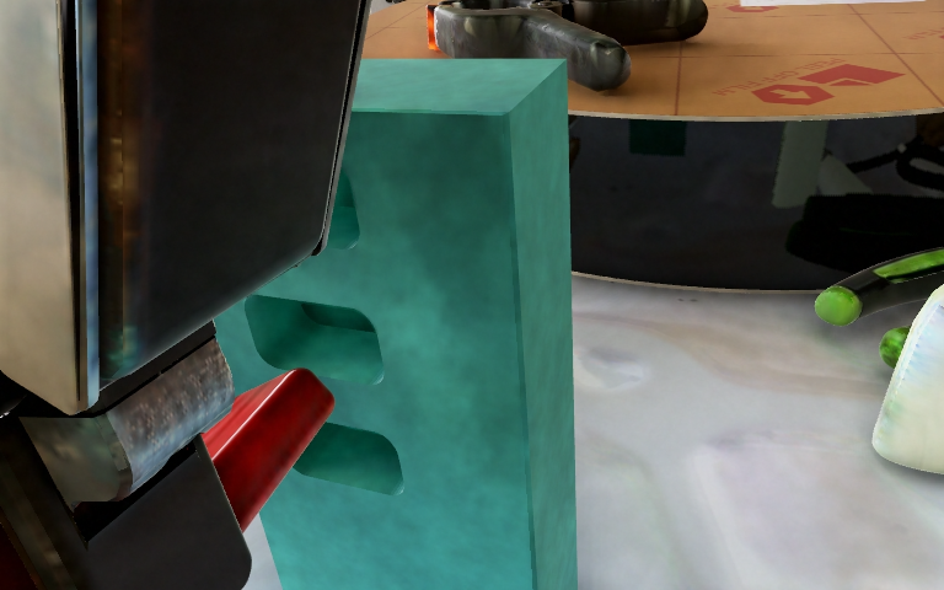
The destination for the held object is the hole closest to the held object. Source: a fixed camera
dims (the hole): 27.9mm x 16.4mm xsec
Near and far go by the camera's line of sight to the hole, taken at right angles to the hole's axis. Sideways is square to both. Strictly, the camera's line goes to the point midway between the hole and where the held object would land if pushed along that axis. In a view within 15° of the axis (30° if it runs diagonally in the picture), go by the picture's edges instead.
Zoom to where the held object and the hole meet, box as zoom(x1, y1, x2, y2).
zoom(140, 190, 500, 550)
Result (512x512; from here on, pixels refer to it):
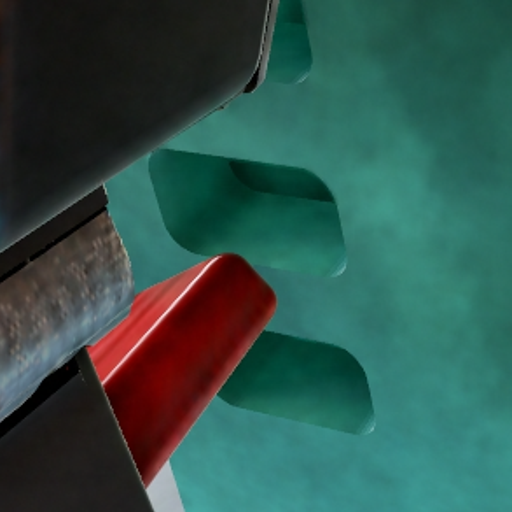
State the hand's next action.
Tilt the held object's rear end 4° to the left, pivoting on its leading end. Roll it 32° clockwise, as seen from its rear end. Move the held object 4 mm to the left. Then slide it straight in.
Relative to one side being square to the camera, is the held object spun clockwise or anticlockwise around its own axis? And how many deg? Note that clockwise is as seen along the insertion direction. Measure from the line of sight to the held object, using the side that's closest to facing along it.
17° clockwise
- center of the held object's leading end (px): (211, 292)
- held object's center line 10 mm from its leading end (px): (166, 350)
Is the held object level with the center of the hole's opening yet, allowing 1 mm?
no
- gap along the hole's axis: 12 mm
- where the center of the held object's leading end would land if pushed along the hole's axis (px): (261, 239)
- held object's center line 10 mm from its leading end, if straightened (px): (162, 345)
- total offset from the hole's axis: 4 mm
